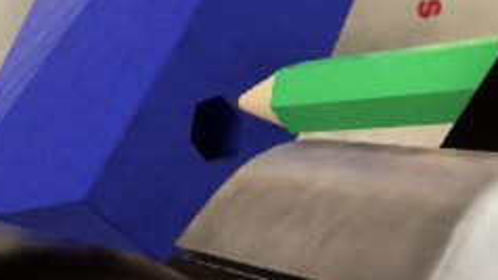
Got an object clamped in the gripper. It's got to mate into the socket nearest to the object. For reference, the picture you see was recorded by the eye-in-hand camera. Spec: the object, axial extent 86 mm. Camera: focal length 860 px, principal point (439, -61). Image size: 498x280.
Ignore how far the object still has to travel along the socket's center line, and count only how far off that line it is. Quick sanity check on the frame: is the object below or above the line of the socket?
Above
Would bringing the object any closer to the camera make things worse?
Yes
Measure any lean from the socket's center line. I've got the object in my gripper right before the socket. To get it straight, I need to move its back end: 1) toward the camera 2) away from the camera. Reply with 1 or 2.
2
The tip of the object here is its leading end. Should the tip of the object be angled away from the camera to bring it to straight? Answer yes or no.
no
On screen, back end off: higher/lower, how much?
Lower, 5°
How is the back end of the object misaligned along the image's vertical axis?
Tilted down
